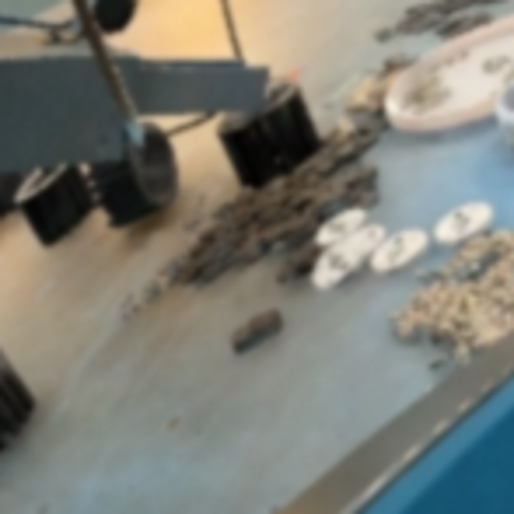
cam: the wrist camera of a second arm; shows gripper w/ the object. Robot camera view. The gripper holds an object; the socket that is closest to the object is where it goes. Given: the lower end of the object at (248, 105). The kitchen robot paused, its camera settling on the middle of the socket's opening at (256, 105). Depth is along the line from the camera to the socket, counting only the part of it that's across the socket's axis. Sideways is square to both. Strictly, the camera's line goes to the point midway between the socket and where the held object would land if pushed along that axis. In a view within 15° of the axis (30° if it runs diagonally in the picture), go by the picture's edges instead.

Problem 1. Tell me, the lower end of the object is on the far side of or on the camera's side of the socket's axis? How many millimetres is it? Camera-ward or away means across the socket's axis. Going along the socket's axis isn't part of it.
Hard to tell from this view: somewhere between 18 mm to the camera's side and 12 mm to the far side. I'd look again from closer, or from another side.
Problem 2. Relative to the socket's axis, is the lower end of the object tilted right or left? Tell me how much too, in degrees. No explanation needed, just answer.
4.3 degrees right
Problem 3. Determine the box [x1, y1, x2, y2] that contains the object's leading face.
[228, 90, 268, 121]
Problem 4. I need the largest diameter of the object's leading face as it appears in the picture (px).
49
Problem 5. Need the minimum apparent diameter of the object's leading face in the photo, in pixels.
16
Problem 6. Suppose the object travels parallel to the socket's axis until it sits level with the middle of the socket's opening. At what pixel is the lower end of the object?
(249, 109)
